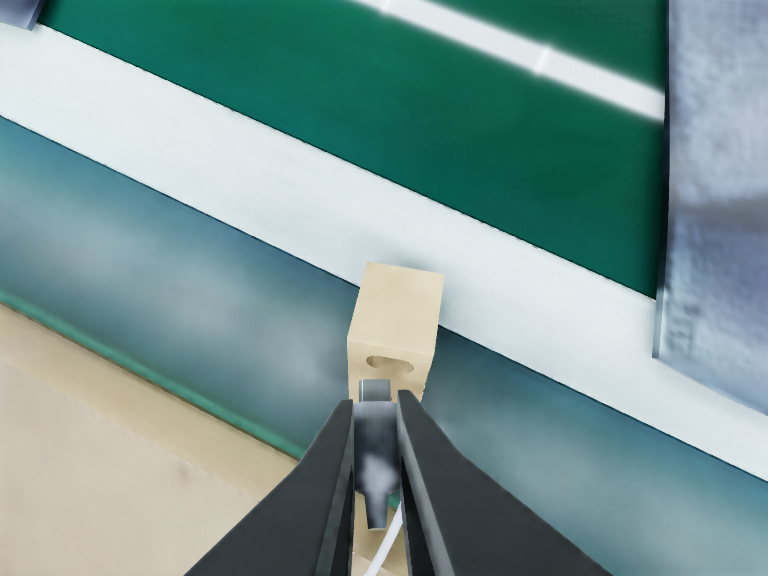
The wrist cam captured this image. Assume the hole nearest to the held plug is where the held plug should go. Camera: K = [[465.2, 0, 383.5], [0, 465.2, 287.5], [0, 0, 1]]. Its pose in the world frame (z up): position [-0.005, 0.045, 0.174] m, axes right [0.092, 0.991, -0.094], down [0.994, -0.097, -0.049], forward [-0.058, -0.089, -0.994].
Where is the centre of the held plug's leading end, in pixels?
(374, 381)
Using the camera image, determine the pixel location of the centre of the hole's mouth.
(389, 364)
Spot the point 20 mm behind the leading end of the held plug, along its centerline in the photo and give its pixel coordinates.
(375, 460)
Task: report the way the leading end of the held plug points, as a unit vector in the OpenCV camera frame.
[-0.03, -0.83, 0.56]
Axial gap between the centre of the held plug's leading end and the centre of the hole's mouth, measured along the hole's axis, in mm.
6 mm
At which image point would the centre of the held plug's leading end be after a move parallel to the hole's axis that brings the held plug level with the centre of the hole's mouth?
(378, 361)
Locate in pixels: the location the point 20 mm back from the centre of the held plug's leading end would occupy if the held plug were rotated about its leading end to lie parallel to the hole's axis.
(358, 458)
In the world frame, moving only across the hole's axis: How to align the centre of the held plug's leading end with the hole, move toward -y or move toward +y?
+y
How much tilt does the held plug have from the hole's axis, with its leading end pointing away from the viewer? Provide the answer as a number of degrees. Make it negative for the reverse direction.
-2
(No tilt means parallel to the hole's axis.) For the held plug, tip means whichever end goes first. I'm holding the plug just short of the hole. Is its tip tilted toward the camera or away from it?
Toward the camera.
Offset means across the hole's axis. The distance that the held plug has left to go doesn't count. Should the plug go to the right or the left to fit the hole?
It should go to the right.
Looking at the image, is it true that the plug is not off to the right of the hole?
Yes
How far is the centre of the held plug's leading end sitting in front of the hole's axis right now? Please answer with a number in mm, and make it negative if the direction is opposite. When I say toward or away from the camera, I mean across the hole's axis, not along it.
0
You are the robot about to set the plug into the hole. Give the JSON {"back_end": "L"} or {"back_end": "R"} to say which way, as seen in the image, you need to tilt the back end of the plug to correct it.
{"back_end": "L"}
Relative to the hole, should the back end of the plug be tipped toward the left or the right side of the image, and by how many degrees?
Toward the left side, 12 degrees
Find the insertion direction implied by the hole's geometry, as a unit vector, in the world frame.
[-0.80, 0.20, -0.56]
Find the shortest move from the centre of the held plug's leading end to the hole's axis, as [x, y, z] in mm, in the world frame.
[1.1, 2.9, -0.5]
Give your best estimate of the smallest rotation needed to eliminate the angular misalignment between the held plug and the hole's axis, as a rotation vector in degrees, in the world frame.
[6, -4, -10]
